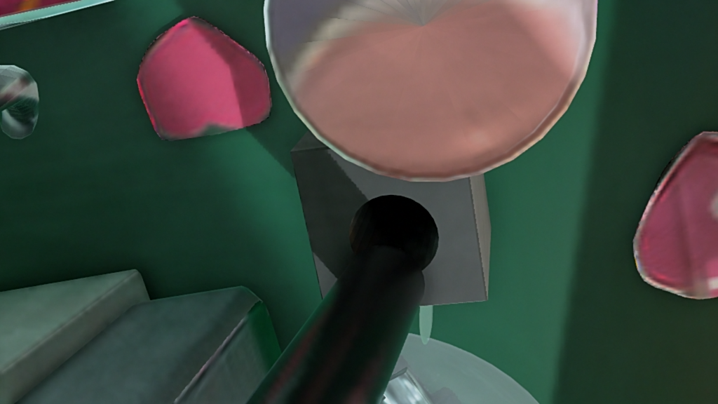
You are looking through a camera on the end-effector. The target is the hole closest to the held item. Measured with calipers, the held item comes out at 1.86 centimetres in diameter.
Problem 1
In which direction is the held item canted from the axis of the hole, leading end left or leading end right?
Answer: right

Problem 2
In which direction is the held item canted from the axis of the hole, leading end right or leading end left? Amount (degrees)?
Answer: right, 4.4°

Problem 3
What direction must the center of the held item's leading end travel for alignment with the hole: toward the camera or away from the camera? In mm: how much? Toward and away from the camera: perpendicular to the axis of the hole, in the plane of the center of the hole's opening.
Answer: toward, 11 mm

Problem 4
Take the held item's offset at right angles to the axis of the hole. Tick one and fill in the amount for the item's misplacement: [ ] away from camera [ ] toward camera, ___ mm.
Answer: Away from camera, 11 mm

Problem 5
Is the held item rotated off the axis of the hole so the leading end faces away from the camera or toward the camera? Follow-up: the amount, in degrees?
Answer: away, 6.2°

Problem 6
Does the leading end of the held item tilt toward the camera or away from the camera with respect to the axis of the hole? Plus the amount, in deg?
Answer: away, 6.2°

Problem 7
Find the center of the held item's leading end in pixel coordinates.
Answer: (385, 282)

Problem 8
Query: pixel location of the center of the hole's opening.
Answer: (393, 237)

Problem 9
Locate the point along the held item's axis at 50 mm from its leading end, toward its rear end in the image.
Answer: (333, 373)

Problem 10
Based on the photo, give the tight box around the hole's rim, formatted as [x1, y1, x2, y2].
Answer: [349, 194, 438, 278]

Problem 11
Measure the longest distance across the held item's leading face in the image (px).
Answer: 80 px

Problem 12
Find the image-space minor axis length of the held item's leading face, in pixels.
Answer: 74 px

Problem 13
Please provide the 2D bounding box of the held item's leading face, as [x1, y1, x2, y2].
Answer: [346, 243, 425, 320]

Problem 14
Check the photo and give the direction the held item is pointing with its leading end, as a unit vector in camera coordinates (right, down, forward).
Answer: [0.21, -0.22, 0.95]

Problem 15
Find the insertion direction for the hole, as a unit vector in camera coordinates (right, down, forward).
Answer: [0.17, -0.35, 0.92]

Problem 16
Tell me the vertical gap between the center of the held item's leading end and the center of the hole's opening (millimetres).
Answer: 2 mm

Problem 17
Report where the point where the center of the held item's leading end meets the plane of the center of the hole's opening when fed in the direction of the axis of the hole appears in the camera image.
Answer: (386, 279)
